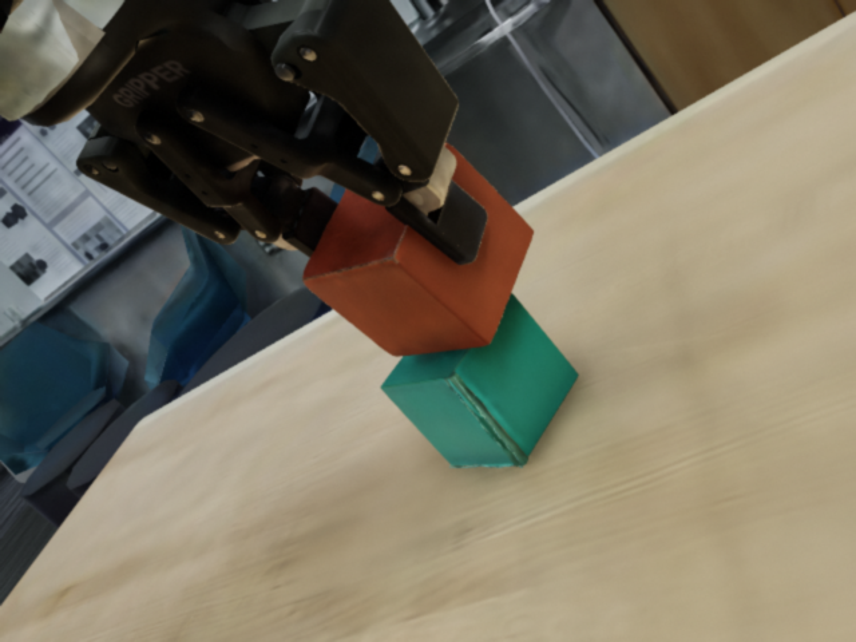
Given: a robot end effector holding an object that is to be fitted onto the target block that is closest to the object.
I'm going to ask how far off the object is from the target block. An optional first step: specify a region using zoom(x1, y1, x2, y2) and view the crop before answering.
zoom(350, 110, 750, 510)
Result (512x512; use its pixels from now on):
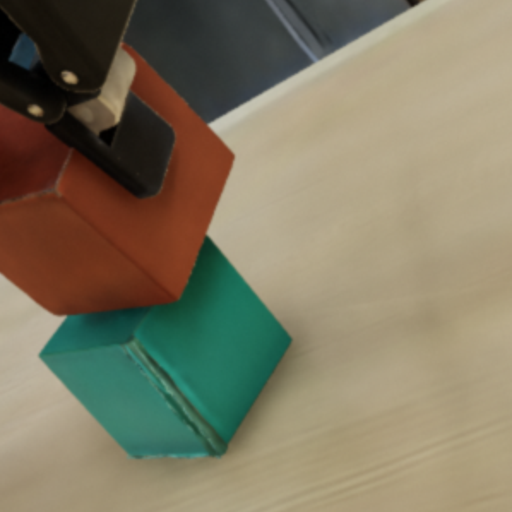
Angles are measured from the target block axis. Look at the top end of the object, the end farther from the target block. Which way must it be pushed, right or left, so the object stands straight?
Right
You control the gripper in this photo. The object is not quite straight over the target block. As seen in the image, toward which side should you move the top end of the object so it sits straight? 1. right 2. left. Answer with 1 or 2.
1
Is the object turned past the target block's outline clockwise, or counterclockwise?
counterclockwise
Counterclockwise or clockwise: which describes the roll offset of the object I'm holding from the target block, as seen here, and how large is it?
Counterclockwise, 4°.
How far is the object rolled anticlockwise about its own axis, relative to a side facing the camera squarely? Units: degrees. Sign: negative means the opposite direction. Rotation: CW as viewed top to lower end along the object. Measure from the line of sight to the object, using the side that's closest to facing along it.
35
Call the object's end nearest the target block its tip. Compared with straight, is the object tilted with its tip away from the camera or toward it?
It's tilted with its tip away from the camera.
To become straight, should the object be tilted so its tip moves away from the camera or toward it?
It should be tilted so its tip moves toward the camera.
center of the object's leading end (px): [144, 238]
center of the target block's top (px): [120, 294]
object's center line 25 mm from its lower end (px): [87, 186]
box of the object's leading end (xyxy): [55, 155, 238, 319]
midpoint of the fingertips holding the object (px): [97, 192]
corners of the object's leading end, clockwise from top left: [114, 184], [238, 155], [181, 303], [55, 319]
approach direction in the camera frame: [0.63, 0.71, 0.33]
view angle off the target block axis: 69°
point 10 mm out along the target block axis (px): [98, 269]
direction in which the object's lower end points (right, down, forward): [0.65, 0.56, 0.52]
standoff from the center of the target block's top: 0.8 cm
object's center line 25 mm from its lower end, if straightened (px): [89, 174]
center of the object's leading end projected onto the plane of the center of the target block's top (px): [162, 258]
